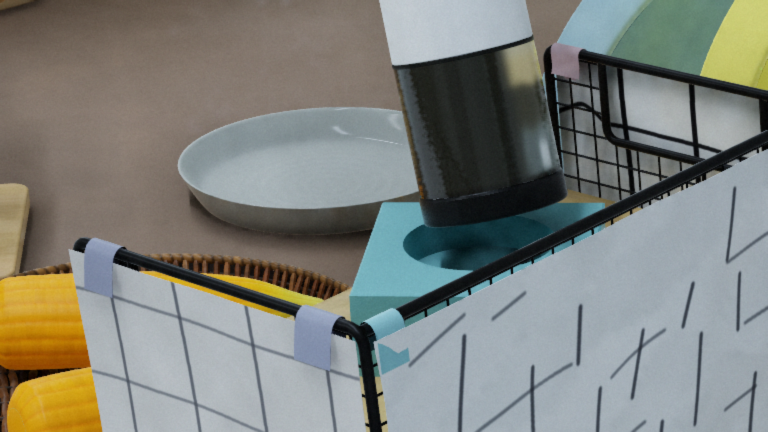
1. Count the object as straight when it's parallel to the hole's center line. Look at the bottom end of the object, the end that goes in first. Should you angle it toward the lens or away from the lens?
away
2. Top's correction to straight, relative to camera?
14° toward the camera.
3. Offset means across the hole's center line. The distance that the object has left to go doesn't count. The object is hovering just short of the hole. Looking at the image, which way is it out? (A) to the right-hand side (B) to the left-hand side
A
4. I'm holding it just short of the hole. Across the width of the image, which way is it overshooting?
To the right.
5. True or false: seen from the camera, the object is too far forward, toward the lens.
False
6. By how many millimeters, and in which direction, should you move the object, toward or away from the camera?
4.8 mm toward the camera
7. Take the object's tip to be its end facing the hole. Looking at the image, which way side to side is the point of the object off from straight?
Right
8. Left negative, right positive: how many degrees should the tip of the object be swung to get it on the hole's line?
-10°
